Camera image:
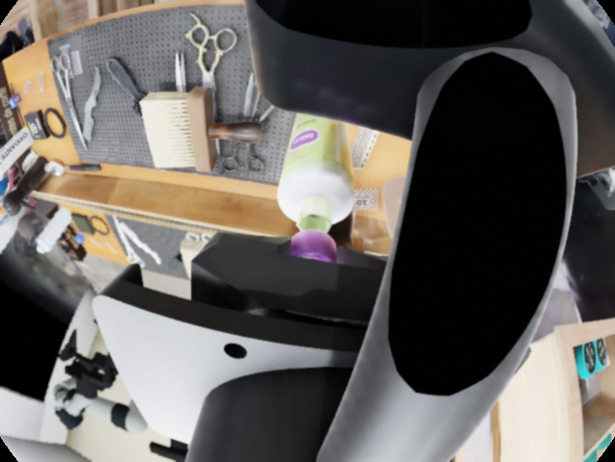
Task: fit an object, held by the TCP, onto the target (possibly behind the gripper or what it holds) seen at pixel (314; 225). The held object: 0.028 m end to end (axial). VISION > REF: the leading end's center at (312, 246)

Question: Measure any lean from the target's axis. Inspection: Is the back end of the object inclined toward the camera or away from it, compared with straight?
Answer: The back end is inclined 7.4° toward the camera.
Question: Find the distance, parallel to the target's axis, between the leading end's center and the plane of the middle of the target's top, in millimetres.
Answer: 15.9 mm
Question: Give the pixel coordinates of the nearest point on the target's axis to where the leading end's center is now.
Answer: (312, 245)
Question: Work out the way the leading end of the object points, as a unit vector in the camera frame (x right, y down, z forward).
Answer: [0.06, -0.68, 0.73]
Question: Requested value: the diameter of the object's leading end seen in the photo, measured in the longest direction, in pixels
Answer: 47 px
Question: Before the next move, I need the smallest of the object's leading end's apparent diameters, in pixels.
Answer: 33 px
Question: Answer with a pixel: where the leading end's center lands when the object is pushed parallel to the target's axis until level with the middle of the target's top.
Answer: (313, 225)
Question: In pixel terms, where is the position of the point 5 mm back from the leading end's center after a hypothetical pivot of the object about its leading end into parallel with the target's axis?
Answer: (311, 253)
